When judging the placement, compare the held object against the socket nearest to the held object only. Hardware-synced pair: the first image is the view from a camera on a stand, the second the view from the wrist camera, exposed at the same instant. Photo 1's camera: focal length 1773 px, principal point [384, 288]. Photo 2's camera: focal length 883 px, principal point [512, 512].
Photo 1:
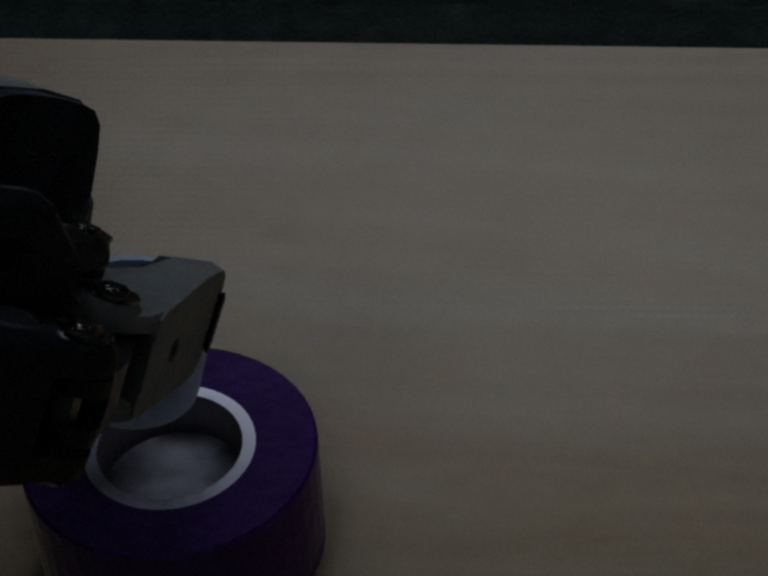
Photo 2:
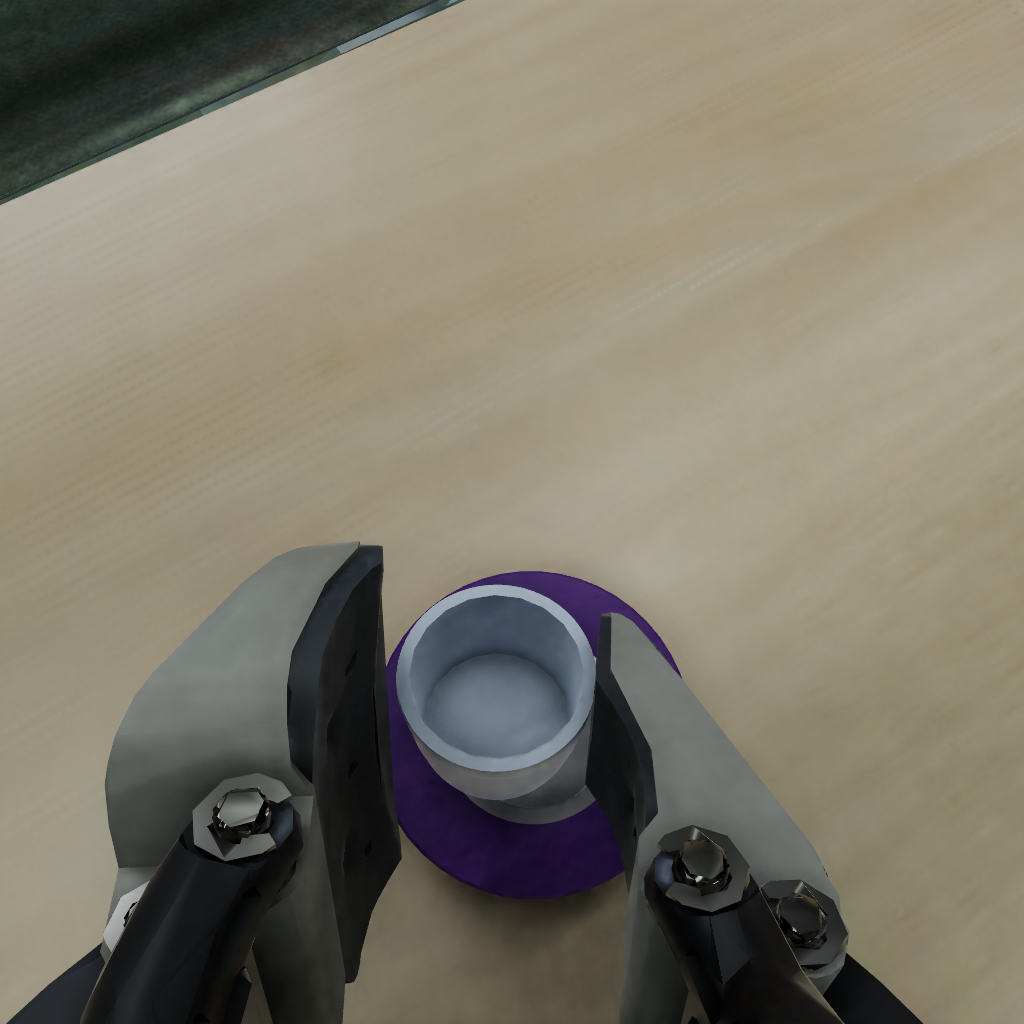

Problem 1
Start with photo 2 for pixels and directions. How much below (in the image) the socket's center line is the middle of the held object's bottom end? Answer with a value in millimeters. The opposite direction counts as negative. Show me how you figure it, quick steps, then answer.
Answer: Lower end at [496, 726], socket at [532, 724]
Gap along the axis ≈ 11.3 mm
Pushed straight in, it lands at [496, 733]
Its miss has a component of 9.3 px down in the image
Scale that way ≈ 5.7 px/mm
Offset = 9.3 / 5.7 = 1.6 mm
Answer: 1.6
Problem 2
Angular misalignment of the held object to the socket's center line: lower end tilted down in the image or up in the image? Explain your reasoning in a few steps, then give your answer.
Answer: Lower end at [496, 726]
20 mm back along its center line: [496, 679]
If it were straight, that would be at [496, 710]
The difference has a component of 31.5 px up in the image
At about 6.86 px/mm, that's 31.5 / 6.86 = 4.6 mm
Its upper end leans asin(4.6 / 20) = 13° that way, so its lower end points down in the image
Answer: down
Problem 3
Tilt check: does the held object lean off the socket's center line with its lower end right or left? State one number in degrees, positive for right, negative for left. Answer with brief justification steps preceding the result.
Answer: Lower end at [496, 726]
20 mm back along its center line: [496, 679]
If it were straight, that would be at [496, 710]
The difference has a component of 0.1 px left
At about 6.8 px/mm, that's 0.1 / 6.8 = 0.0 mm
Its upper end leans asin(0.0 / 20) = 0° that way
Answer: 0
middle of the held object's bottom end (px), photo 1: [131, 395]
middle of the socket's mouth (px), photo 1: [169, 445]
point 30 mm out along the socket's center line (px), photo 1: [150, 330]
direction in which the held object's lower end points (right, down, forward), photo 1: [-0.10, 0.86, 0.50]
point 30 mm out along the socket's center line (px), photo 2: [540, 700]
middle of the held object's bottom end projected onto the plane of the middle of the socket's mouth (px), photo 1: [139, 436]
